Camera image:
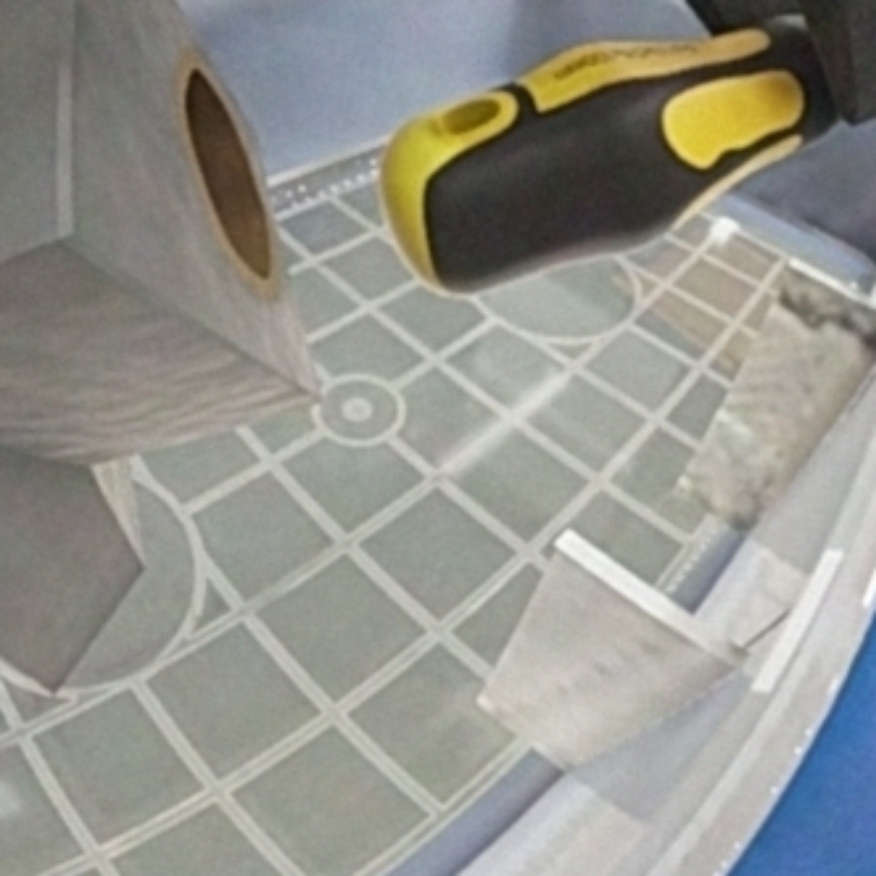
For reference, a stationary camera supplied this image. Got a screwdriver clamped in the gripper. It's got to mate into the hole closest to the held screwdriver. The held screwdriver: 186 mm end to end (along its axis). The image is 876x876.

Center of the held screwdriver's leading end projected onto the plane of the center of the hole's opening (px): (274, 265)
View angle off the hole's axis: 77°
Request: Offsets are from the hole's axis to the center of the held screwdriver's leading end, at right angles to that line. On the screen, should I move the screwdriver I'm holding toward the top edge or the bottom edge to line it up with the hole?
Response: top
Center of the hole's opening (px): (230, 173)
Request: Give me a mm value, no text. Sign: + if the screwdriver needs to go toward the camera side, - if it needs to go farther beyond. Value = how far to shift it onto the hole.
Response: 6
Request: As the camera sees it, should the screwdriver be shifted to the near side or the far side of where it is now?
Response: the near side
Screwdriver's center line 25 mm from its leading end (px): (566, 164)
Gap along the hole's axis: 16 mm
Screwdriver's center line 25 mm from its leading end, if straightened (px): (566, 163)
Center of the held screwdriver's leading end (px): (386, 226)
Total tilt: 1°
